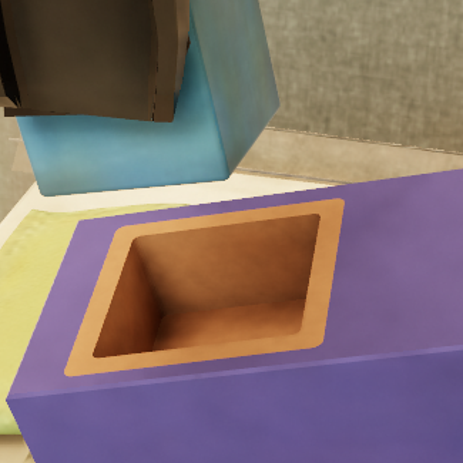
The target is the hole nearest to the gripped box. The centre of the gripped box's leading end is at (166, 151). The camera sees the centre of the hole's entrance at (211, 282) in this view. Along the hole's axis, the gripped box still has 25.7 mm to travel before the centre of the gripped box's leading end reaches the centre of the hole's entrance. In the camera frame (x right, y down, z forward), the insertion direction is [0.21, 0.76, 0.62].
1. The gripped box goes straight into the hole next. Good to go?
No. Tilt the gripped box's back end 4° left and 9° to the near side, pivoting on its leading end. Turn it 6° counterclockwise, as seen from its back end. Then slide it straight in.
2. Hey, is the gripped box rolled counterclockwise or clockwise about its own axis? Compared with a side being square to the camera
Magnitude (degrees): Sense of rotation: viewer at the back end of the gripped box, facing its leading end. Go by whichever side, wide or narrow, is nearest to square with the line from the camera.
Clockwise, 25°
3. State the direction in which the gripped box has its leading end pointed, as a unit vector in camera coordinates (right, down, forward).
[0.18, 0.85, 0.49]
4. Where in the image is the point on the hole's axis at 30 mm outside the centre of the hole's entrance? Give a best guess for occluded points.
(158, 125)
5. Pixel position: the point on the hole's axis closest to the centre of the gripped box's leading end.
(166, 150)
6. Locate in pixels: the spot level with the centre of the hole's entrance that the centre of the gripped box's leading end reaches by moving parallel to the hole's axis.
(210, 284)
